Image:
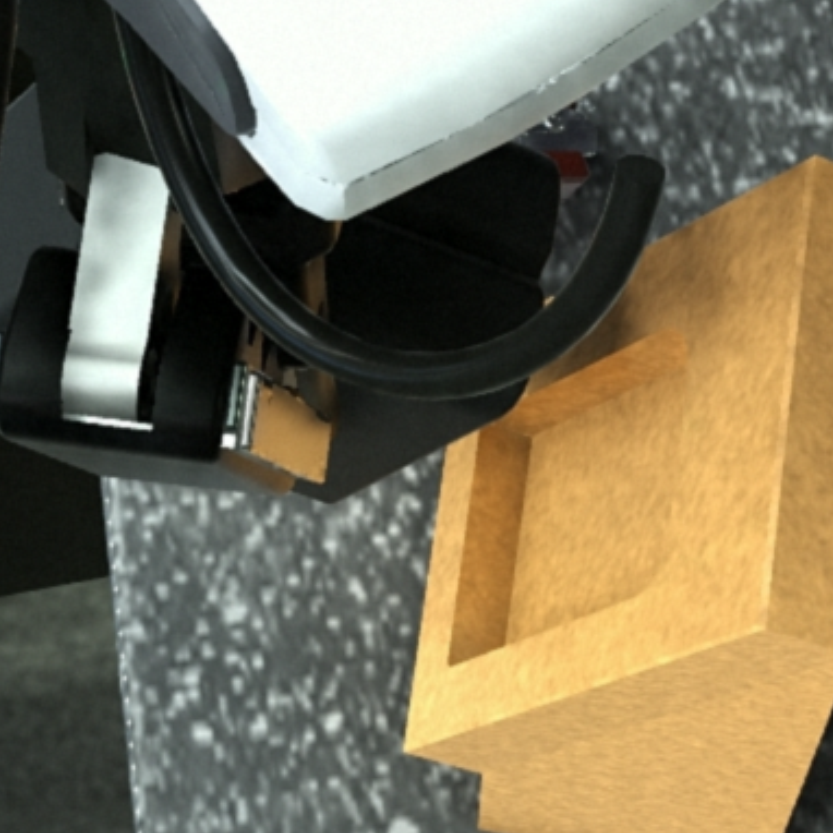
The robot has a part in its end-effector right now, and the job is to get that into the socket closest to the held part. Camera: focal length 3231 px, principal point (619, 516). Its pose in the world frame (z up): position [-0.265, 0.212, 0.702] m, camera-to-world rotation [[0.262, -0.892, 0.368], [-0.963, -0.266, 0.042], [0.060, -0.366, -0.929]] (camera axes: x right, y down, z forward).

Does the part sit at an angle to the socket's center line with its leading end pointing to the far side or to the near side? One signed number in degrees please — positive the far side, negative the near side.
-1
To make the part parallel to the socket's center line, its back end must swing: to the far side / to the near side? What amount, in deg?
1 degree to the near side
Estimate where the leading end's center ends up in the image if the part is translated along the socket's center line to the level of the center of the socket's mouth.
(608, 387)
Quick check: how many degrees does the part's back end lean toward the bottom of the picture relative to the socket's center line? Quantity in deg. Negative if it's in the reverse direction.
-1
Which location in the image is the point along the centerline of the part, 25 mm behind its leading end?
(303, 280)
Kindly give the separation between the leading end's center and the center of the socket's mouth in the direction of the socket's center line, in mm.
28.5
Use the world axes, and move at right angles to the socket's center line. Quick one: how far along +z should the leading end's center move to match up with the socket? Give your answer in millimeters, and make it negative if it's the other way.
-8.4
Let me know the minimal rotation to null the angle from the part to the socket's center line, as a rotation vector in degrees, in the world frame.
[1, 0, 1]
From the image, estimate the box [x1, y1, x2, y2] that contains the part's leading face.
[335, 143, 574, 508]
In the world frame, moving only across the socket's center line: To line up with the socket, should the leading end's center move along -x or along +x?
-x
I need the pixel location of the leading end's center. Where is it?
(450, 333)
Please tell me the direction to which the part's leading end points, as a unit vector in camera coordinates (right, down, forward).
[0.84, 0.29, 0.45]
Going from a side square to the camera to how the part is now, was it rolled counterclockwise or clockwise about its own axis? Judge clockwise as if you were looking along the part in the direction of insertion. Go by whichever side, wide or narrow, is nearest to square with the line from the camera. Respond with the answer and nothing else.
Counterclockwise
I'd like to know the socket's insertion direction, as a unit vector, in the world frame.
[0.15, -0.86, -0.49]
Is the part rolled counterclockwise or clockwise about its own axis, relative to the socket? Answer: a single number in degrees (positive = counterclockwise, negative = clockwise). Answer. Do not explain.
0
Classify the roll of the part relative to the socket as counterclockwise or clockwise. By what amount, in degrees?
0 degrees
